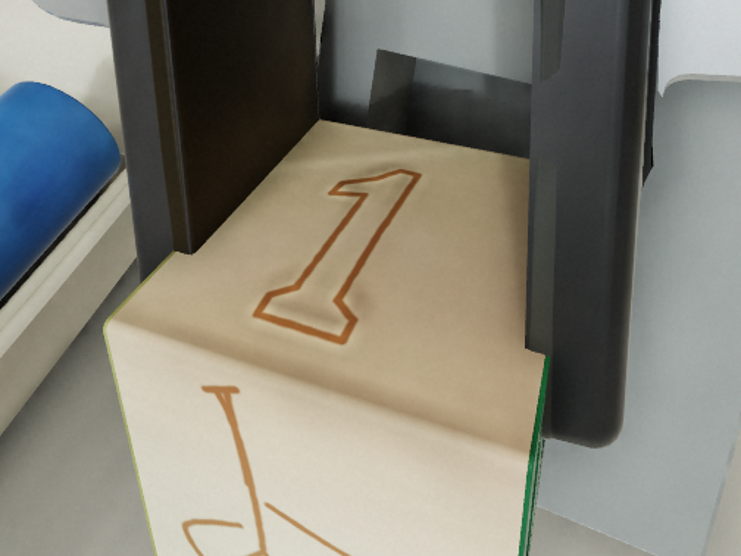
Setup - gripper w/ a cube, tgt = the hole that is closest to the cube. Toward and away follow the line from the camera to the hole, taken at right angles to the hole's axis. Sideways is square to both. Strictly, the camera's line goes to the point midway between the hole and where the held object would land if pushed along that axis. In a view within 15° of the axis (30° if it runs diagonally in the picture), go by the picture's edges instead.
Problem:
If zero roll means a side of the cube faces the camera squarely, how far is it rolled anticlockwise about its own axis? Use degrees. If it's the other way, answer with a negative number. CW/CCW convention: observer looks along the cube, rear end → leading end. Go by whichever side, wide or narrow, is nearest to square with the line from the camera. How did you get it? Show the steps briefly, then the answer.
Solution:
Across its leading end, its midline runs from (312, 222) to (565, 283)
Square to the camera, that would run from (315, 193) to (555, 314)
So it's rolled about 17° anticlockwise
Answer: 17
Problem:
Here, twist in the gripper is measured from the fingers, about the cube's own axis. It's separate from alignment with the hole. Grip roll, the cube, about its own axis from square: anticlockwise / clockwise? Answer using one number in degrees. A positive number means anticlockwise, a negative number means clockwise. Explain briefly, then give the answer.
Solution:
Across its leading end, its midline runs from (312, 222) to (565, 283)
Square in the fingers, that would run from (312, 228) to (565, 277)
So it's rolled about 3° clockwise
Answer: -3
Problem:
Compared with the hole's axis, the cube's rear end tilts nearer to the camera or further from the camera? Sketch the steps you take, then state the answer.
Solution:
If it were straight, the cube would be seen about 32° from end-on
It's seen about 45° from end-on
Its rear end leans 45 - 32 = 13° further from the camera, so its leading end points nearer to the camera
Answer: further
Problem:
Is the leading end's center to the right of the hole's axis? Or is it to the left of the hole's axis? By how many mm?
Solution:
2.0 mm left
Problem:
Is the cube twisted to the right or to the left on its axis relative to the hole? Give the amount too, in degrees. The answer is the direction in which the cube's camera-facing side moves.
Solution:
4° left
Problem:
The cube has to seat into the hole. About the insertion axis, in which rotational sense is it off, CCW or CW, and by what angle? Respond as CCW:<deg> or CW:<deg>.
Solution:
CCW:4
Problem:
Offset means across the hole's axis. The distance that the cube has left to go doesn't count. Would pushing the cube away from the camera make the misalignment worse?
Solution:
Yes
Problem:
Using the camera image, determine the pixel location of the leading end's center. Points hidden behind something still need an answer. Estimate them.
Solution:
(431, 251)
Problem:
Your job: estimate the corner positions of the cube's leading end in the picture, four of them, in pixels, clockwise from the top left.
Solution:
(305, 114), (579, 165), (553, 384), (318, 317)
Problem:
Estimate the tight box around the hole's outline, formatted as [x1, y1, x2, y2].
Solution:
[342, 48, 642, 363]
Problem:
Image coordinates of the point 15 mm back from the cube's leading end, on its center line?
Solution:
(382, 363)
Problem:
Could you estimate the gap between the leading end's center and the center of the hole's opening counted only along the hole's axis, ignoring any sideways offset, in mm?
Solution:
5.3
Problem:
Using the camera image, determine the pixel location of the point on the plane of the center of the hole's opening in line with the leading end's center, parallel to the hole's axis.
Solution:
(443, 230)
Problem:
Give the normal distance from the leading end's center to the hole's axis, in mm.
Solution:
6.0
